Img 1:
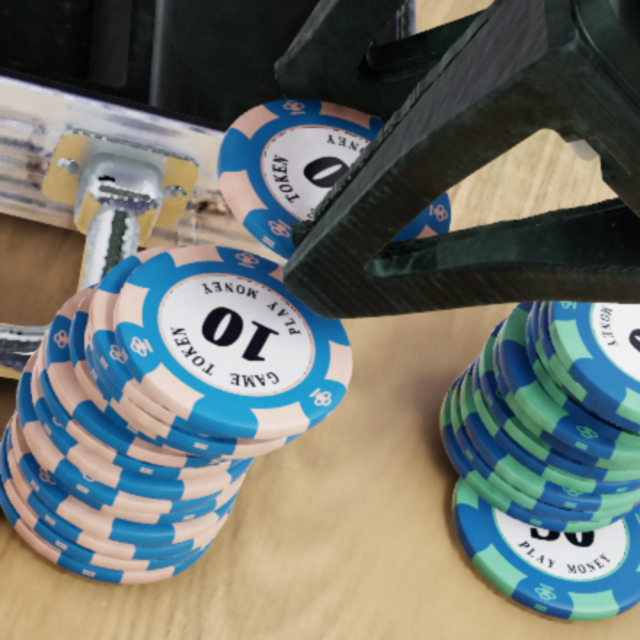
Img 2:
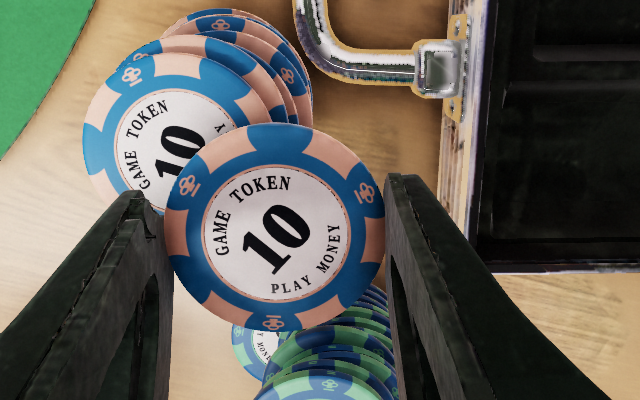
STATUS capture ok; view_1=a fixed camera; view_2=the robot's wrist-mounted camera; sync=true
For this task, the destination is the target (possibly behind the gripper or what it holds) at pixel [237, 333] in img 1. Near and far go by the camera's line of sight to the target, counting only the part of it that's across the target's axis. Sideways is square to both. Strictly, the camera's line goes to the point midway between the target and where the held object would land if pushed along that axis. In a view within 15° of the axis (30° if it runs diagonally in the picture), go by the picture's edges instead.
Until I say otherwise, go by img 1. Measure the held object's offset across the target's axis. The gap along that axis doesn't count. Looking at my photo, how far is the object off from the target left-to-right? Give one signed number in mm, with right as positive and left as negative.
+4.4 mm
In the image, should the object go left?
Yes
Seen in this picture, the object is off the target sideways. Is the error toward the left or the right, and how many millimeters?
Toward the right, 4.4 mm
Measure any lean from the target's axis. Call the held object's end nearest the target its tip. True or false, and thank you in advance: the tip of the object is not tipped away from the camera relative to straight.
True
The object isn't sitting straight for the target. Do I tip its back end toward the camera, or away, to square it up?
Toward
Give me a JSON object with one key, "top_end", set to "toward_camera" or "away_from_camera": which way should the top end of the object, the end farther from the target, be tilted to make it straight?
{"top_end": "toward_camera"}
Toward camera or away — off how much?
22.8 mm away from the camera.
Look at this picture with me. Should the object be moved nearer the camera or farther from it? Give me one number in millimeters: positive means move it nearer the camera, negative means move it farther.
+22.8 mm
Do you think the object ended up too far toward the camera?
No
